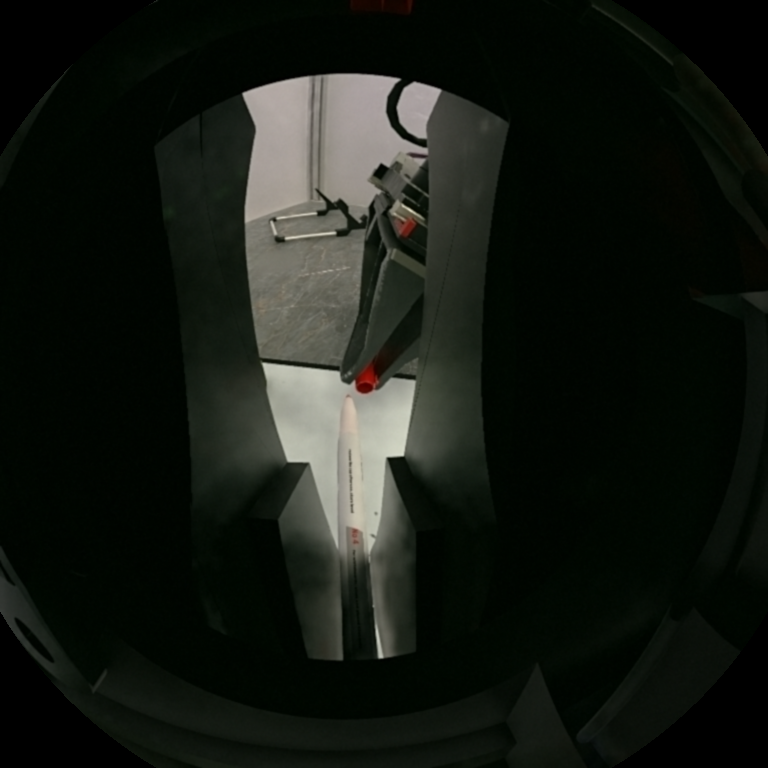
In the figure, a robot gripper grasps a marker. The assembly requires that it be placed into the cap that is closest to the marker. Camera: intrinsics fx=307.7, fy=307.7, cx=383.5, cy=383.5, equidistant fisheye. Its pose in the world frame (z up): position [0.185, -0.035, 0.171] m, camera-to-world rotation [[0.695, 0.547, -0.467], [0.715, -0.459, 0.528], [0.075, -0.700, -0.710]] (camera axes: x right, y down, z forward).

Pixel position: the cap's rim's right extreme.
[373, 387]
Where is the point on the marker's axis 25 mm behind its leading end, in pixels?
[348, 428]
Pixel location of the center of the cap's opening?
[365, 387]
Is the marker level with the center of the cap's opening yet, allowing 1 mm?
no
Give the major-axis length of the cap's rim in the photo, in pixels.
16
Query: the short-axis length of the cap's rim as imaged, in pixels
11
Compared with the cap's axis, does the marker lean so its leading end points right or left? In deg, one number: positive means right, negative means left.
0
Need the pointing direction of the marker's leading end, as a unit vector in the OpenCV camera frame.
[-0.10, -0.58, 0.81]
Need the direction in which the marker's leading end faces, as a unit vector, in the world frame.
[-0.76, 0.62, -0.18]
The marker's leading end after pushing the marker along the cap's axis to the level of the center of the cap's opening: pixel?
[348, 385]
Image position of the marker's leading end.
[348, 395]
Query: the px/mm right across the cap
1.8
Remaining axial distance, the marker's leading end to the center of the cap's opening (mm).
7.3 mm
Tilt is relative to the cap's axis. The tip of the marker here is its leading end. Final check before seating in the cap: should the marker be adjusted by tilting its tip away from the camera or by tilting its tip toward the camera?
It should be adjusted by tilting its tip 11° toward the camera.
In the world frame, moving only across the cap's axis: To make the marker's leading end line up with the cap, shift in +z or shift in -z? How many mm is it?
2.4 mm -z
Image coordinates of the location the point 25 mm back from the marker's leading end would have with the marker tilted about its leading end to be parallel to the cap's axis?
[349, 435]
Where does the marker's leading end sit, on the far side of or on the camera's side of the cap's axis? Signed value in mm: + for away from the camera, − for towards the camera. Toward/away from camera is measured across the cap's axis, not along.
-2.8
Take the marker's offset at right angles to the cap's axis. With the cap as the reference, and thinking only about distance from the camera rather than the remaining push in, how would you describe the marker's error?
Closer to the camera than the target
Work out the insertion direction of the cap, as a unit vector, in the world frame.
[-0.78, 0.63, 0.02]
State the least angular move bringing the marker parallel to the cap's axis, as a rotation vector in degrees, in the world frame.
[7, 9, 0]
